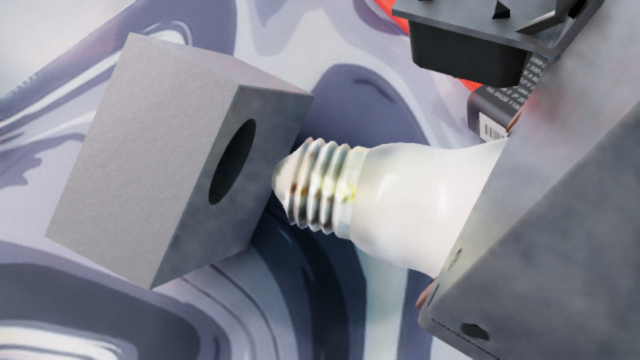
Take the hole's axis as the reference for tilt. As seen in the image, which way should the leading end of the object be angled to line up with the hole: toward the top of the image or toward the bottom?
top
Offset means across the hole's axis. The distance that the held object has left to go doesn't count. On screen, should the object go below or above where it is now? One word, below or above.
below
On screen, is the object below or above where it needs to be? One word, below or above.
above
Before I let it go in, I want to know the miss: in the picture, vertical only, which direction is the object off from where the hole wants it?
Up
